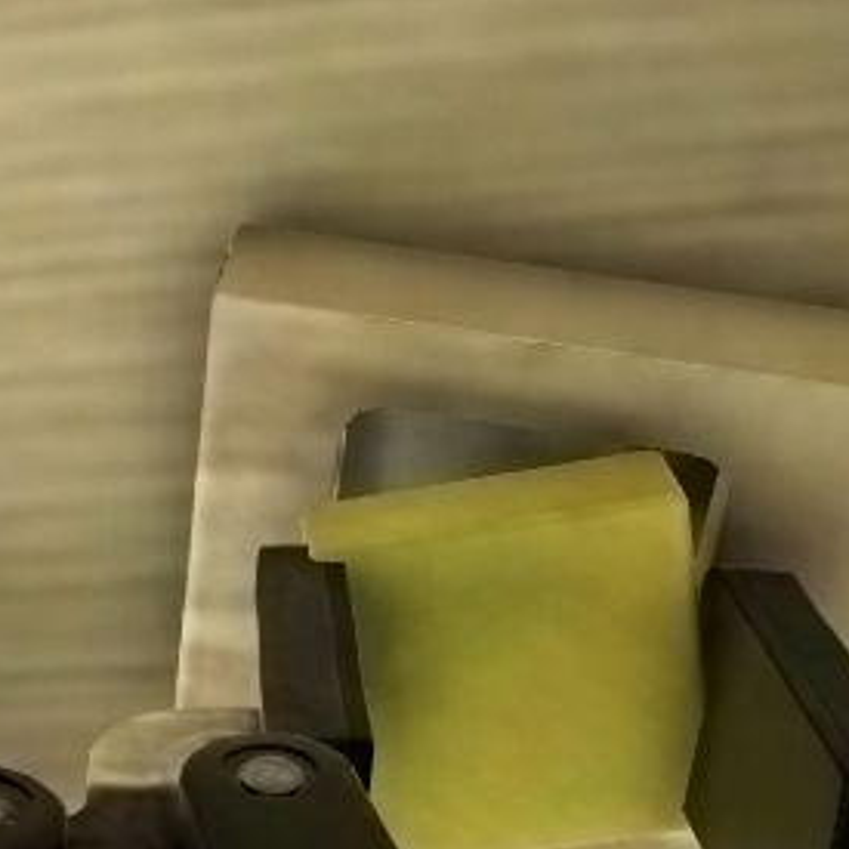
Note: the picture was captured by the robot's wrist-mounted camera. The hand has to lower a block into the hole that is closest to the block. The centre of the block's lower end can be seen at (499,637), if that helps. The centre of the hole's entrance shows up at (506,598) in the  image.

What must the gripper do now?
Swing the block's tail end 11 degrees left and 12 degrees farther from the camera, pivoting on its leading end. Turn it 15 degrees clockwise, as seen from its tail end. Shift the block 1.6 mm farther from the camera. Then guide it straight in.
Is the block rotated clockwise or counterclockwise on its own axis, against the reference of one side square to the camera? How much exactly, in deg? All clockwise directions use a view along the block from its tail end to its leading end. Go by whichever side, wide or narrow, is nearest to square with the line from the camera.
Clockwise, 9 degrees
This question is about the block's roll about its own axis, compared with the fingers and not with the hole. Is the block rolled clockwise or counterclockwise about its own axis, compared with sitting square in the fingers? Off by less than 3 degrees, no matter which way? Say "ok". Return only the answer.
Counterclockwise
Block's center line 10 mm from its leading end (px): (517,692)
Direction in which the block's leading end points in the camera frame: [0.00, -0.38, 0.92]
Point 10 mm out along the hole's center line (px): (500,668)
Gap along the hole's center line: 7.8 mm
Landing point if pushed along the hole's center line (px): (504,584)
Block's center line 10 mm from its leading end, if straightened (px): (493,711)
